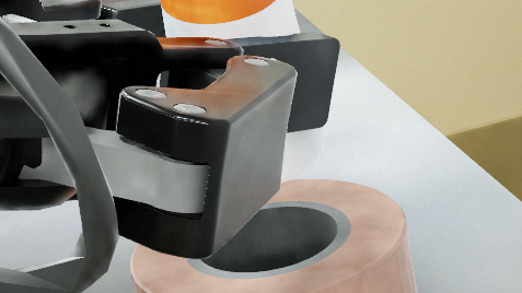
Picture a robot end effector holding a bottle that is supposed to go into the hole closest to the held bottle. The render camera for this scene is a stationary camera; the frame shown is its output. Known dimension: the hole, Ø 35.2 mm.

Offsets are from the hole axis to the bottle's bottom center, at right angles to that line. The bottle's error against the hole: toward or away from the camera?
Away

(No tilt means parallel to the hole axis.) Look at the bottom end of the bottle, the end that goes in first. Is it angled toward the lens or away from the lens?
away

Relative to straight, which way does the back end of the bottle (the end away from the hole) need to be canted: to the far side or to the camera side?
Far side

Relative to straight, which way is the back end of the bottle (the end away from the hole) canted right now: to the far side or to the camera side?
Camera side

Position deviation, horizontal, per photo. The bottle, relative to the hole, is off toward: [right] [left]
Right

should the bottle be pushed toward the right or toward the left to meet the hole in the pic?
toward the left

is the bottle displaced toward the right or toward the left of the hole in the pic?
toward the right
